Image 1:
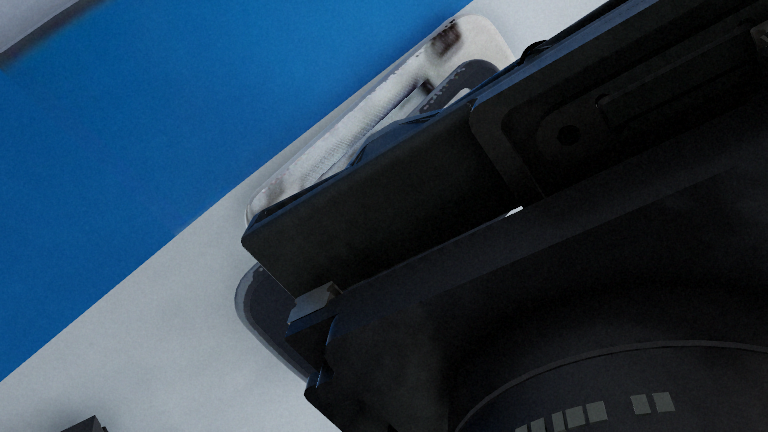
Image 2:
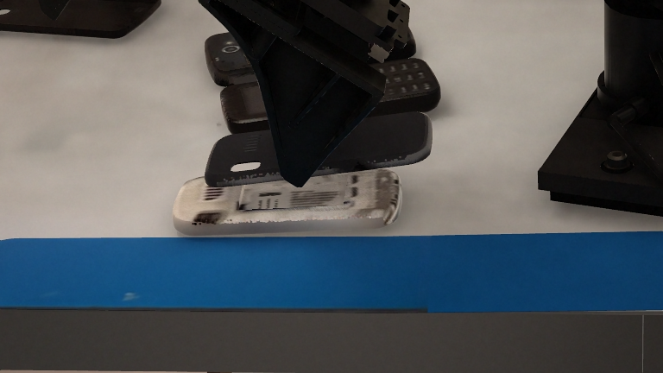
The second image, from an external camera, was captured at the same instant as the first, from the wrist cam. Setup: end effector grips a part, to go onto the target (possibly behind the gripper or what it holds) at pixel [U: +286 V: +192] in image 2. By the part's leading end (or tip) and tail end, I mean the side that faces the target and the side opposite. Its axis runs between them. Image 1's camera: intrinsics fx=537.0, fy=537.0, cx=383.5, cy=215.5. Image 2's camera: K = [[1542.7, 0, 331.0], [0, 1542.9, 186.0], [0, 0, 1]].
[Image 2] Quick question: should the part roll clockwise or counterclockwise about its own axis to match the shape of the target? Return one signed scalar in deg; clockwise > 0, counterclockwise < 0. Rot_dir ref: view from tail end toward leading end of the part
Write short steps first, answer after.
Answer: Across its leading end, its midline runs from (208, 166) to (432, 139)
Matched to the target, that would run from (208, 166) to (432, 139)
So it's rolled about 0°
Answer: 0
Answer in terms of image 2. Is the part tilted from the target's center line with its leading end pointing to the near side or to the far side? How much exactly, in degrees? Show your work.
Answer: Leading end at (319, 153)
10 mm back along its center line: (316, 136)
If it were straight, that would be at (317, 136)
The difference has a component of 0.1 px to the far side
At about 0.85 px/mm, that's 0.1 / 0.85 = 0.1 mm
Its tail end leans asin(0.1 / 10) = 1° that way, so its leading end points to the near side
Answer: 1° to the near side
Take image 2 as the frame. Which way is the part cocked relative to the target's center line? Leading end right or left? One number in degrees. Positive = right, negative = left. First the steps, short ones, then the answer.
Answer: Leading end at (319, 153)
10 mm back along its center line: (316, 136)
If it were straight, that would be at (317, 136)
The difference has a component of 1.6 px left
At about 1.91 px/mm, that's 1.6 / 1.91 = 0.8 mm
Its tail end leans asin(0.8 / 10) = 5° that way, so its leading end points right
Answer: 5
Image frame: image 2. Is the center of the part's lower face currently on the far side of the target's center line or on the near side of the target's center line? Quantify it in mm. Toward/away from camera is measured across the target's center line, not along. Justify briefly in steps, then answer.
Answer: Image 2: leading end at (319, 153), target at (286, 192)
Image 1: leading end at (406, 220), target at (405, 158)
Let g be the gap along the axis, d the offset away from image 2's camera, and s the offset to the right in image 2
s ≈ 19.4 mm
In image 2 it looks 18.7 mm out along the axis: 0.88 g + 0.47 d - 0.01 s = 18.7
In image 1 it looks 4.7 mm out along the axis: 0.44 g + 0.78 d - 0.44 s = 4.7
Solving: g = 17.8 mm, d = 7.0 mm
Answer: 7.0 mm to the far side
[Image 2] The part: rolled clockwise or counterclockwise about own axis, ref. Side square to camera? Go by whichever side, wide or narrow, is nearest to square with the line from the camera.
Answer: clockwise
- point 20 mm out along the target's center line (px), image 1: (431, 164)
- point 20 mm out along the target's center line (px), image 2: (282, 158)
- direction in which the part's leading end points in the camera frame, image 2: [0.17, 0.87, 0.46]
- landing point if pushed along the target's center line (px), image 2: (322, 182)
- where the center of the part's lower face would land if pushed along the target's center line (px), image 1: (385, 211)
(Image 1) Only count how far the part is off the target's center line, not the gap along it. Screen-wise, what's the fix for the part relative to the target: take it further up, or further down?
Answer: Take it further up on the screen.
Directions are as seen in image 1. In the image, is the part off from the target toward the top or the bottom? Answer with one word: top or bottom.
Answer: bottom
